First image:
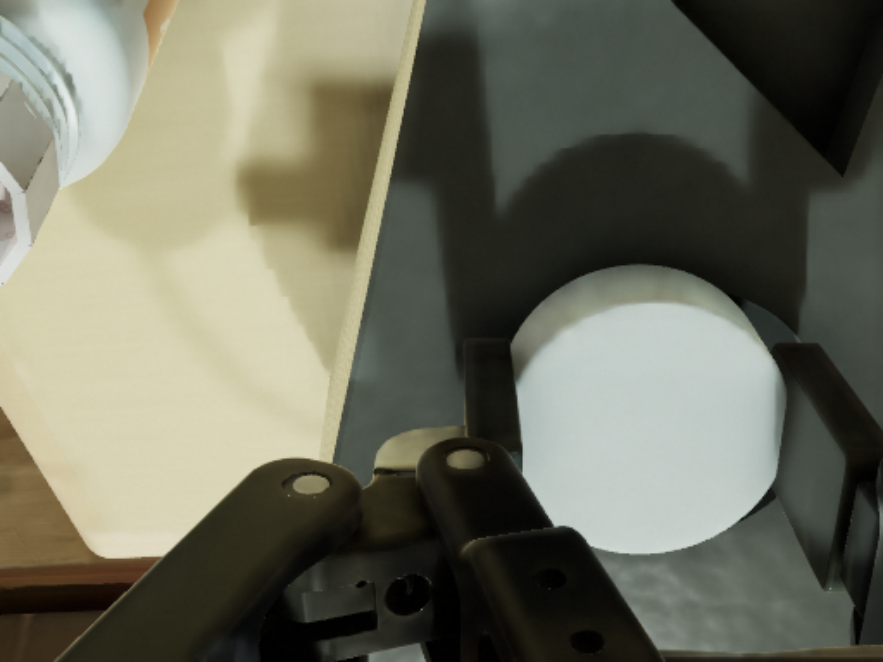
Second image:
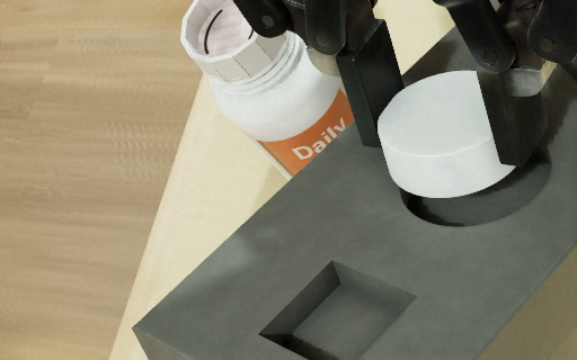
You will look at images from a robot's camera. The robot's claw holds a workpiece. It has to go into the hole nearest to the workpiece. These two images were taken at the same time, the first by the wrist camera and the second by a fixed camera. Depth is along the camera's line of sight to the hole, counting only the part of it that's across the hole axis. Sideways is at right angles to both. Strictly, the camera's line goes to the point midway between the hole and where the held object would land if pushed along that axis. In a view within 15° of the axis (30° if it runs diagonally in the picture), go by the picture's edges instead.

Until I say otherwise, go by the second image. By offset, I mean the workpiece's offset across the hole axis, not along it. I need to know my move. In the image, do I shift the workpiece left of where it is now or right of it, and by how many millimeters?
Right of it, 3.6 mm

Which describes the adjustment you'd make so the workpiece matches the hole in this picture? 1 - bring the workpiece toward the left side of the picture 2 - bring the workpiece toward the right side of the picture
2

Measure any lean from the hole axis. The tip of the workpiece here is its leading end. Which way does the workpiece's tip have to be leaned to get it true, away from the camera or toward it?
Away

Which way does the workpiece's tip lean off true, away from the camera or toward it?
Toward

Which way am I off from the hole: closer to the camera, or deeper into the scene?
Deeper into the scene.

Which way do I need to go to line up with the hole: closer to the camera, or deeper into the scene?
Closer to the camera.

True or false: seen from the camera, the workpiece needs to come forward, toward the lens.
True
